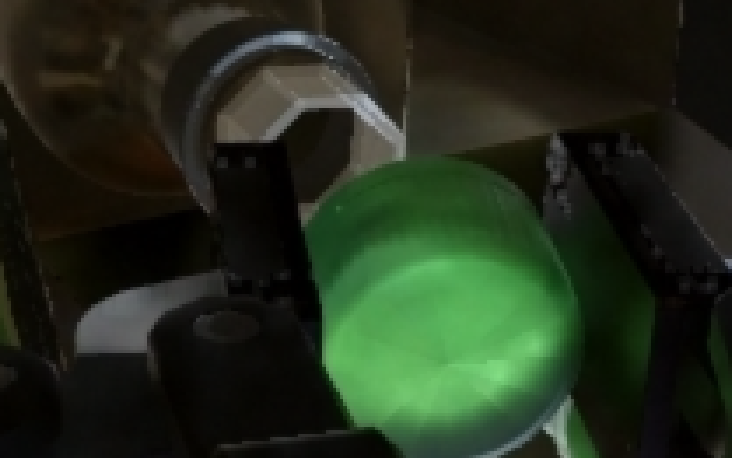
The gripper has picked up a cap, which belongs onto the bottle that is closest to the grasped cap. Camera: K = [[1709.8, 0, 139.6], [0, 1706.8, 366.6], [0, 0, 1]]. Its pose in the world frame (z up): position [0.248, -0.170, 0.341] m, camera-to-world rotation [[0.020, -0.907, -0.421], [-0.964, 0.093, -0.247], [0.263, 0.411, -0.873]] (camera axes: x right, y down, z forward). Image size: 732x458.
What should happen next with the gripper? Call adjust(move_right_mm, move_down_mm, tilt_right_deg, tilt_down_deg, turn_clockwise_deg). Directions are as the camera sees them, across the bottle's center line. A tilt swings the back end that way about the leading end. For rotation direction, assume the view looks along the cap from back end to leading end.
adjust(3.4, 1.4, 14, -7, 0)

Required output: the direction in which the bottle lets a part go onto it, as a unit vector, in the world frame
[0.00, 0.00, -1.00]

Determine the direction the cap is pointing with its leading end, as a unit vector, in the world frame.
[0.12, -0.24, -0.96]

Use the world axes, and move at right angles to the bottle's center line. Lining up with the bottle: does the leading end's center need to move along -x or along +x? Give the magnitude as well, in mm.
-x, 1.3 mm

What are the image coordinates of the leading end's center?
[419, 273]

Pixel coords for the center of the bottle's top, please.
[327, 176]

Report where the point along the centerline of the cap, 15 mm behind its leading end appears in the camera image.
[444, 353]

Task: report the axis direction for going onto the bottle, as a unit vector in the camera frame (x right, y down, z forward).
[-0.26, -0.41, 0.87]

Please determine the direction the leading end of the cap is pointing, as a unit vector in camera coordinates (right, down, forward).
[-0.02, -0.53, 0.85]

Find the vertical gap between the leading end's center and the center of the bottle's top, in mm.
34.0 mm

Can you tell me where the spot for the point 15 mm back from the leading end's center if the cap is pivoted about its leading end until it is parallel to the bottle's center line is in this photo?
[486, 333]

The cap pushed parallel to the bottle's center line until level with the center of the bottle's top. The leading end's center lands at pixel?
[300, 167]
